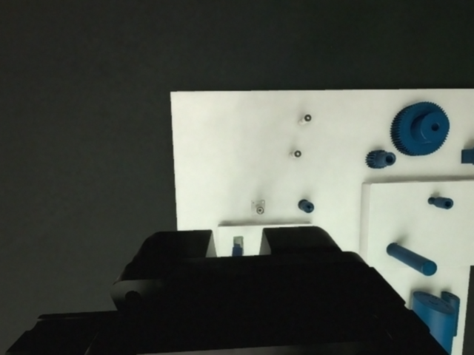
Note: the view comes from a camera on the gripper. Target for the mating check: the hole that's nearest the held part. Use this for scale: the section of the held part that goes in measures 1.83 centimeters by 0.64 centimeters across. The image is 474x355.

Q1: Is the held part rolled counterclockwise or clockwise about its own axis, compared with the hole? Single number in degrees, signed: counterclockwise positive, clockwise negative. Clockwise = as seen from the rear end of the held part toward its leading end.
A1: -8
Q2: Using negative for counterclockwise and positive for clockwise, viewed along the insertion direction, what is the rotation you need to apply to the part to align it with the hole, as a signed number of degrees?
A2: -8°
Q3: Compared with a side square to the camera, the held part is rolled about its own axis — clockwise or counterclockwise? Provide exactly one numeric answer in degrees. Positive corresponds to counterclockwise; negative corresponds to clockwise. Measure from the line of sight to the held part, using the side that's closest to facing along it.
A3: -9
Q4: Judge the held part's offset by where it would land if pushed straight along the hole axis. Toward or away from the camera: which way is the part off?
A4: Toward the camera
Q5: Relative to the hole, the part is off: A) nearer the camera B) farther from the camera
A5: A
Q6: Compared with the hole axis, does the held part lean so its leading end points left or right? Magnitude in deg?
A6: Unclear from this view: somewhere between 20° left and 11° right. I'd look again from closer, or from another side.
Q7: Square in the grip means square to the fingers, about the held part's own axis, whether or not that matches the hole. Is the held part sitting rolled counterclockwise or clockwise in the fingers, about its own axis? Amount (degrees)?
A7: clockwise, 9°
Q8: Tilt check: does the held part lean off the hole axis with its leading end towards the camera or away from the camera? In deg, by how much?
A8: Unclear from this view: probably between 16° towards and 15° away. I'd look again from closer, or from another side.
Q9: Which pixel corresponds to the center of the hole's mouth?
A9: x=238, y=245
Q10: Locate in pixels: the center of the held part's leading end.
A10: x=236, y=252
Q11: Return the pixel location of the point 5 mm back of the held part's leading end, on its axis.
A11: x=236, y=254
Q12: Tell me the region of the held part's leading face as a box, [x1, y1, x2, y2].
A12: [231, 243, 240, 261]
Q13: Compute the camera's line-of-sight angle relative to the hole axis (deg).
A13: 28°
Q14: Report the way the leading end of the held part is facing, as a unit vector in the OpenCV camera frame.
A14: [-0.02, -0.06, 1.00]
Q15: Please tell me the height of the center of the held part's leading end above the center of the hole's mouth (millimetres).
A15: 29.8 mm
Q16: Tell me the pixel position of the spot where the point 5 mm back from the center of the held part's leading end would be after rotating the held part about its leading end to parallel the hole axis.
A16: x=236, y=255
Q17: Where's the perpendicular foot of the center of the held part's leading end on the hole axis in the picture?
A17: x=239, y=260
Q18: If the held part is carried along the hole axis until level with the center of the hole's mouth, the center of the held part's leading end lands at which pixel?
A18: x=235, y=238
